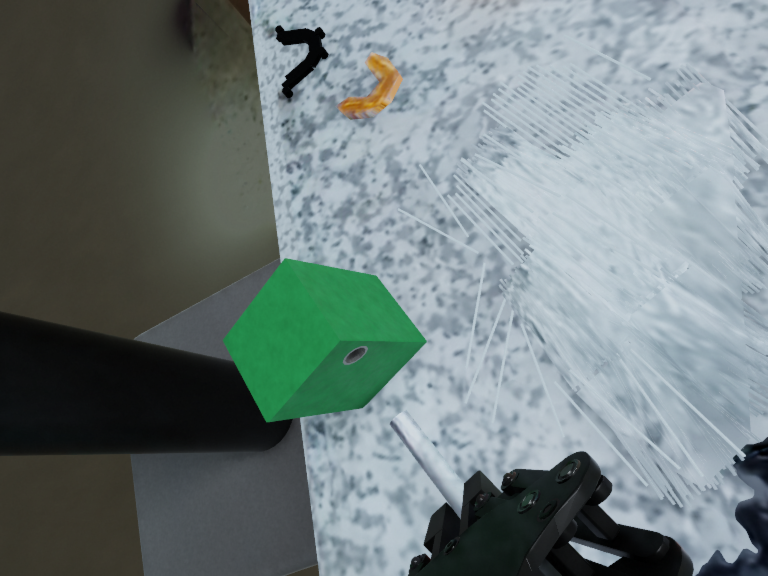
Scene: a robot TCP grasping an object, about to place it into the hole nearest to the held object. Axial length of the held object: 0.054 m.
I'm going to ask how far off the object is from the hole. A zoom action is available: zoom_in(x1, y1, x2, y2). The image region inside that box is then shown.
zoom_in(240, 300, 490, 550)
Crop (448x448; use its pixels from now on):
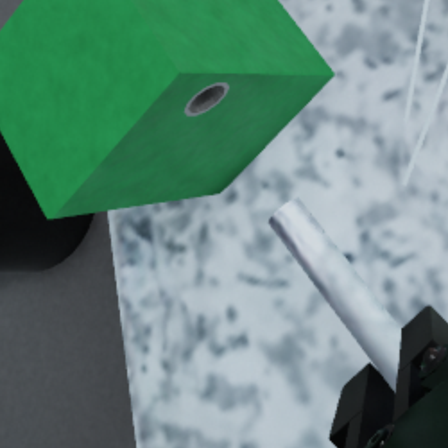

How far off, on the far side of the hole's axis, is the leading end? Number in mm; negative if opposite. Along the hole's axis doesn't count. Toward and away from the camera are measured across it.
-4.5

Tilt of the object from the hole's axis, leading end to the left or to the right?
left

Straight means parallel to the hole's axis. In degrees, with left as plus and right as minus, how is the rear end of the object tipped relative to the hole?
-3.2°

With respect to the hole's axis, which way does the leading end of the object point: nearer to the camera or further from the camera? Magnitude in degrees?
1.5° nearer

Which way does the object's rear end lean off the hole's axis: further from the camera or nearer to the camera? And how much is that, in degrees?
1.5° further

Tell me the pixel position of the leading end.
[284, 211]

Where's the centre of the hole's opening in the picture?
[206, 99]

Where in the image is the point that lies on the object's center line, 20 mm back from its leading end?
[348, 295]

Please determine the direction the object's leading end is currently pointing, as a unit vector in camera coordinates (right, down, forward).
[-0.59, -0.68, 0.43]

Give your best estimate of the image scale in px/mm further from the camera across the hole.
1.9

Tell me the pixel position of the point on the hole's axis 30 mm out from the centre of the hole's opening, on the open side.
[284, 213]

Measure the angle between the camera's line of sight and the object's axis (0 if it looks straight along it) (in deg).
76.0

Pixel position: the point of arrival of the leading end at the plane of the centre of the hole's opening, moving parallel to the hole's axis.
[203, 91]

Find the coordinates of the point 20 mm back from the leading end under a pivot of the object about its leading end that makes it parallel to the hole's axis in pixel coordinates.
[343, 299]
